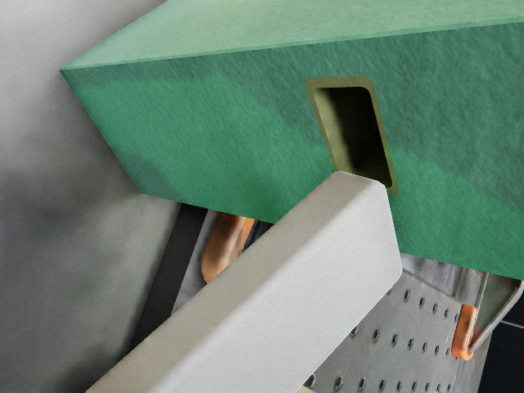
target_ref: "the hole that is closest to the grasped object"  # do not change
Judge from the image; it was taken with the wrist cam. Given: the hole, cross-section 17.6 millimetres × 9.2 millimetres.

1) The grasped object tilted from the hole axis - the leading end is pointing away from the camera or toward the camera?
Toward
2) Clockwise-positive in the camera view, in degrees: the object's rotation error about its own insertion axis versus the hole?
-2°
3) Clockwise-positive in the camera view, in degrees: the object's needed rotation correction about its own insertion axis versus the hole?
2°
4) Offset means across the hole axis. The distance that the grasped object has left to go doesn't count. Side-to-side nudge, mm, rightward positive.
-9 mm
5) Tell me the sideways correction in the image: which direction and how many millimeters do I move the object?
Left, 9 mm
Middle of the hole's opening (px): [353, 139]
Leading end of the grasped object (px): [375, 216]
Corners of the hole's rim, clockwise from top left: [311, 88], [368, 86], [393, 188], [341, 181]
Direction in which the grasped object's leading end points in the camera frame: [0.72, -0.59, 0.37]
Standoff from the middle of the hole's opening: 9 mm
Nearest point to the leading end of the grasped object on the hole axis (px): [322, 179]
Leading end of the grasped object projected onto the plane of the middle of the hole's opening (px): [403, 172]
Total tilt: 12°
